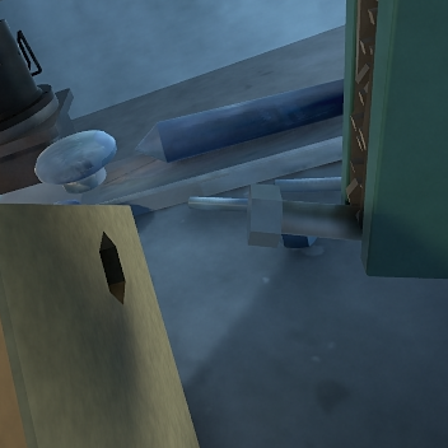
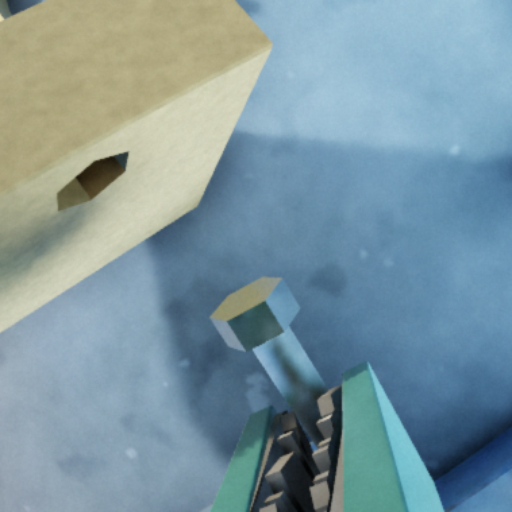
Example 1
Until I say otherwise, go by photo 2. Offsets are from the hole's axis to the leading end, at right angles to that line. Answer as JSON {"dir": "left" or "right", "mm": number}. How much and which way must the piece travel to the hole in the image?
{"dir": "left", "mm": 7.2}
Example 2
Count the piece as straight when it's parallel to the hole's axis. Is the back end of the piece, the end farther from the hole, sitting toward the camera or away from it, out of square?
Away from it
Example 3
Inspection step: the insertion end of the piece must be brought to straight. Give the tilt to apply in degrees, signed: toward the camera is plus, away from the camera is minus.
-21°
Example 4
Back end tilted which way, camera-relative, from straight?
Away from the camera.
